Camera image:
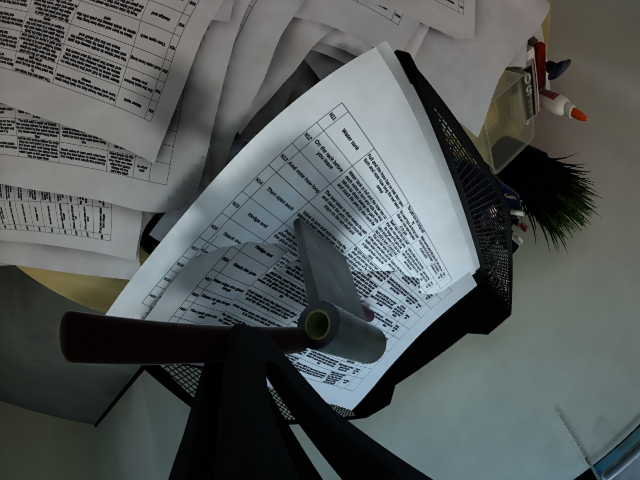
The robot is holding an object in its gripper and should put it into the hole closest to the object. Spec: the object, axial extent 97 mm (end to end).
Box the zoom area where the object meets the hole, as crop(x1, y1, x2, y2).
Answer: crop(250, 290, 350, 390)
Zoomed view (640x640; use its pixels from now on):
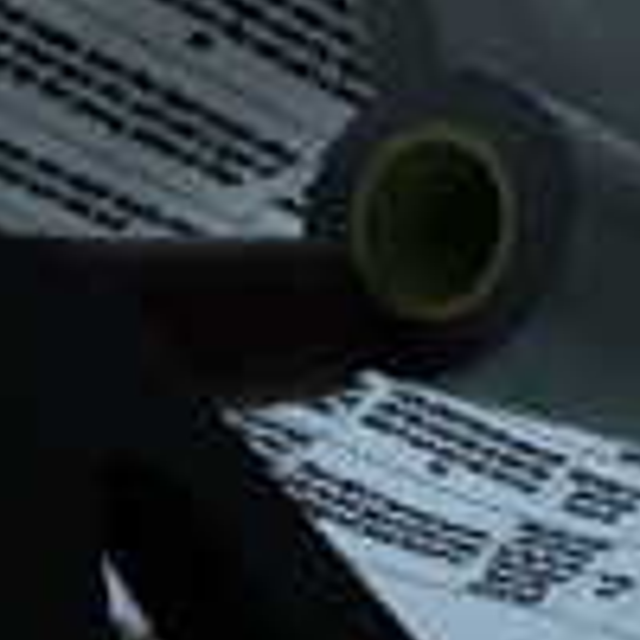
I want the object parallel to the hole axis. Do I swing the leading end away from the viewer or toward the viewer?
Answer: toward
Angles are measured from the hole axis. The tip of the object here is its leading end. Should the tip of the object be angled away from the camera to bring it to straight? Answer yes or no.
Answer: no
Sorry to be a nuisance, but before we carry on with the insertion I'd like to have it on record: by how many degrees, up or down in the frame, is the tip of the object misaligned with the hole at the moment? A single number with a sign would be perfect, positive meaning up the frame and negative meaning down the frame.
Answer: +11°
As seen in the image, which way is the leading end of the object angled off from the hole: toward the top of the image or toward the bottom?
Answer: top
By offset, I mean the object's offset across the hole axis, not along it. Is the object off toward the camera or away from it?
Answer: away
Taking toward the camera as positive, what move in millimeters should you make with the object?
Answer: 5.4 mm
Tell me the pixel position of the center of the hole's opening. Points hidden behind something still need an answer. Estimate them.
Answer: (430, 220)
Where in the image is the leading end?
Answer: (317, 317)
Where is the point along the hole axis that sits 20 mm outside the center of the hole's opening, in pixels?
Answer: (246, 142)
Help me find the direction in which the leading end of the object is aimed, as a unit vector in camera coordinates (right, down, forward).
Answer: [0.46, 0.24, 0.85]
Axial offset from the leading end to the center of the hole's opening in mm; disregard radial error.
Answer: 1.1 mm
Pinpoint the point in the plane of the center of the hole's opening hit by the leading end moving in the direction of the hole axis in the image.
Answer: (327, 320)
